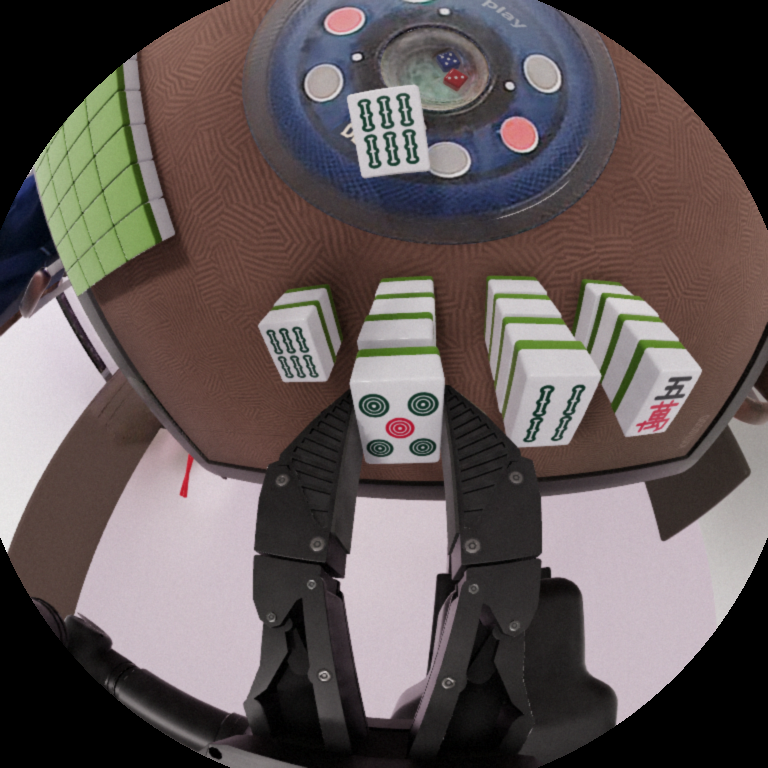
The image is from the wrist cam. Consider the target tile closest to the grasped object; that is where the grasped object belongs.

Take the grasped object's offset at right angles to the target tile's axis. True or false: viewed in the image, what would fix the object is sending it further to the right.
False
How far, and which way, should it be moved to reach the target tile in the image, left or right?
1.7 mm left
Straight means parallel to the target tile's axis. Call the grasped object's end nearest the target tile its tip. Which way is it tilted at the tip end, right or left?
left
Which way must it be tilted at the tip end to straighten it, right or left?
right
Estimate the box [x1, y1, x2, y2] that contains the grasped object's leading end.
[357, 344, 438, 428]
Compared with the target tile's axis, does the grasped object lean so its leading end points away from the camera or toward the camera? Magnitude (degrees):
away, 7°
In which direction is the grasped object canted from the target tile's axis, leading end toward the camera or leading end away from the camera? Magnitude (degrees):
away, 7°
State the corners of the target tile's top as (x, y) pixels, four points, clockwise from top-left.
(355, 339), (433, 337), (434, 412), (372, 411)
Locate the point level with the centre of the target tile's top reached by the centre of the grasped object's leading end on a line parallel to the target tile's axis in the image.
(402, 379)
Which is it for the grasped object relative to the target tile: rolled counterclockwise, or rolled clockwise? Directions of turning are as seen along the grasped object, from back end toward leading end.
clockwise
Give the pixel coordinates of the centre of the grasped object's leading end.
(400, 391)
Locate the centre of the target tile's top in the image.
(398, 379)
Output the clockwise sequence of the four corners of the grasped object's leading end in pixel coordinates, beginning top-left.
(357, 348), (438, 344), (436, 427), (369, 428)
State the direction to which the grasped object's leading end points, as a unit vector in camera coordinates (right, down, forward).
[0.06, -0.59, 0.81]
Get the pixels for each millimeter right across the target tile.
2.0
